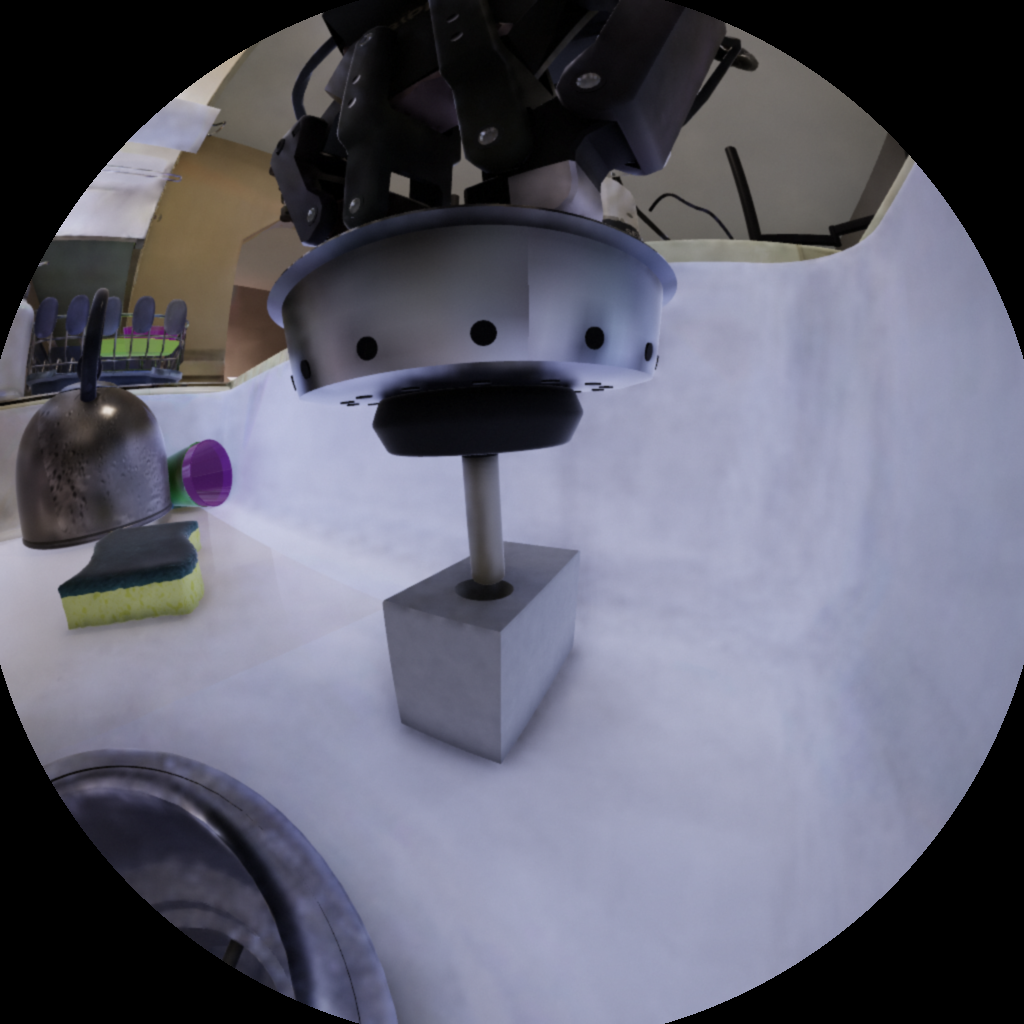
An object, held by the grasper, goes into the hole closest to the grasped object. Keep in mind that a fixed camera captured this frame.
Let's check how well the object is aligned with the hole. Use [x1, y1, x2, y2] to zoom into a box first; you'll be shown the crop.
[410, 440, 600, 630]
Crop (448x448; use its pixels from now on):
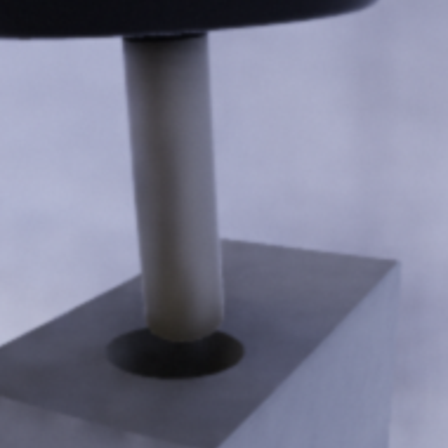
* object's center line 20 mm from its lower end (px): (171, 133)
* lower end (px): (185, 329)
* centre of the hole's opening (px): (174, 350)
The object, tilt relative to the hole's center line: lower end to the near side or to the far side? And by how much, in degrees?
4.9 degrees to the far side
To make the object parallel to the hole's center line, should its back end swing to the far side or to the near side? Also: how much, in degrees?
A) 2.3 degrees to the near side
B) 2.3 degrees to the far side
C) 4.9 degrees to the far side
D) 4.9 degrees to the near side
C
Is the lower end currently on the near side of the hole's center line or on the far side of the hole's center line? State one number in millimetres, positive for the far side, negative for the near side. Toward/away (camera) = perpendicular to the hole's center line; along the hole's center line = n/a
2
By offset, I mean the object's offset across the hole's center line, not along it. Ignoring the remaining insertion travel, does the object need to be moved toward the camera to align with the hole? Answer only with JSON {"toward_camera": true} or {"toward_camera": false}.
{"toward_camera": true}
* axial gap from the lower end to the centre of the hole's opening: 1 mm
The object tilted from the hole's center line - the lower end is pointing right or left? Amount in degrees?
3.7 degrees right
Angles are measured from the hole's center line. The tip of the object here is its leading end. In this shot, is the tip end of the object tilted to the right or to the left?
It's tilted to the right.
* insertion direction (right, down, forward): [-0.01, 0.98, 0.18]
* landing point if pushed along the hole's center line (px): (185, 343)
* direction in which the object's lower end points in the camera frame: [0.05, 0.96, 0.27]
